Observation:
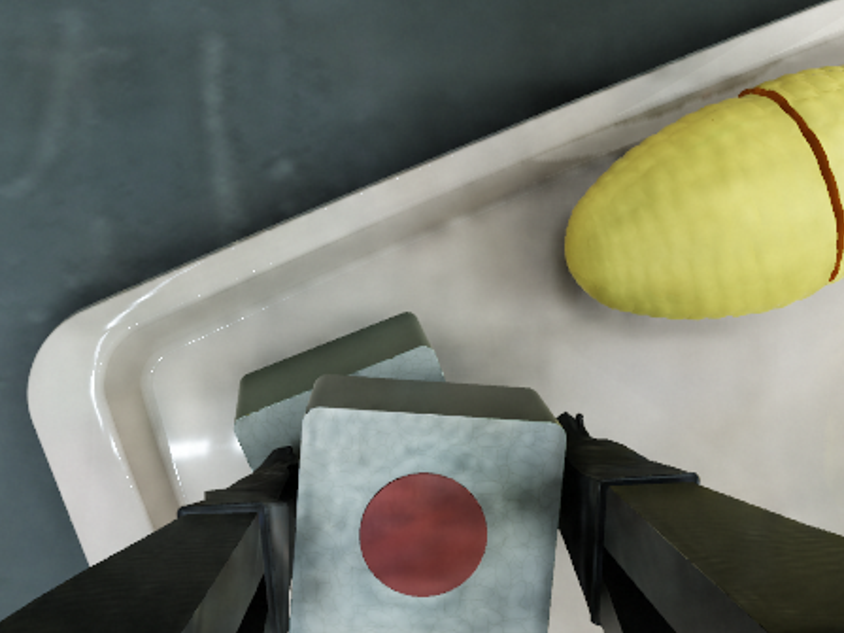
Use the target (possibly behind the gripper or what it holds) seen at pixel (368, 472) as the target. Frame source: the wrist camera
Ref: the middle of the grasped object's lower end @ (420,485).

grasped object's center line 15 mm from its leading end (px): (424,519)
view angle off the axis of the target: 27 deg
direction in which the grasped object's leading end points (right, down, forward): [-0.03, -0.11, 0.99]
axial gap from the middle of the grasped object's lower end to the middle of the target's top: 0.0077 m
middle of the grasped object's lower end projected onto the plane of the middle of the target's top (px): (413,464)
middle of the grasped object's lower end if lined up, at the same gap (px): (372,493)

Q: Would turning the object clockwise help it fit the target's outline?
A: No.

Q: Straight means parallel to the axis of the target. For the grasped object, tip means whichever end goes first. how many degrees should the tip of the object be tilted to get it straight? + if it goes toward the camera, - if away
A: +9°

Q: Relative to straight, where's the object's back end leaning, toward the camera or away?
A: It's leaning toward the camera.

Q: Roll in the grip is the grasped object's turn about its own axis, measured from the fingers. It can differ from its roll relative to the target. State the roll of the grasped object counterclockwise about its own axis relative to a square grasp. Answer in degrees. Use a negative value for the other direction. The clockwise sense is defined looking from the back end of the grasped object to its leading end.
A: -7

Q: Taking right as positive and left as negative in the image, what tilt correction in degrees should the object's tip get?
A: -4°
